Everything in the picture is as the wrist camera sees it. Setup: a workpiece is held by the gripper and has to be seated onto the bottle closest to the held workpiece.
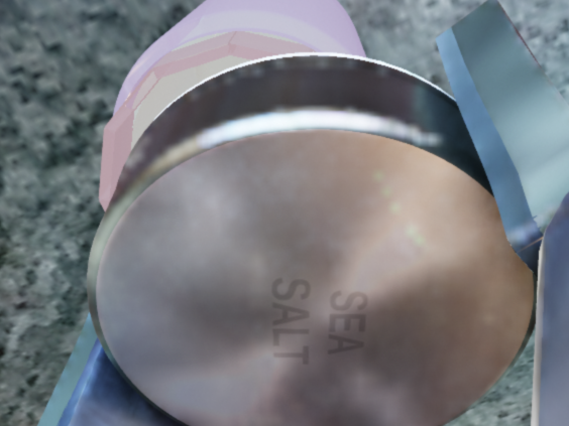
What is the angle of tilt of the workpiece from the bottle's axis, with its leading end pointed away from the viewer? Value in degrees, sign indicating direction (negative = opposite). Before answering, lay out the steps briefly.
Leading end at x=319, y=238
10 mm back along its center line: x=319, y=296
If it were straight, that would be at x=320, y=281
The difference has a component of 15.9 px away from the viewer
At about 8.55 px/mm, that's 15.9 / 8.55 = 1.9 mm
Its rear end leans asin(1.9 / 10) = 11° that way, so its leading end points toward the viewer
Answer: -11

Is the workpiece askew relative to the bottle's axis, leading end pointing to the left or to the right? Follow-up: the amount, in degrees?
Left, 1°

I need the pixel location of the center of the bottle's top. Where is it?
x=245, y=191

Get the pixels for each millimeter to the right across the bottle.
7.6

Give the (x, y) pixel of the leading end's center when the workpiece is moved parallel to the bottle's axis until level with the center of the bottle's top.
x=318, y=189
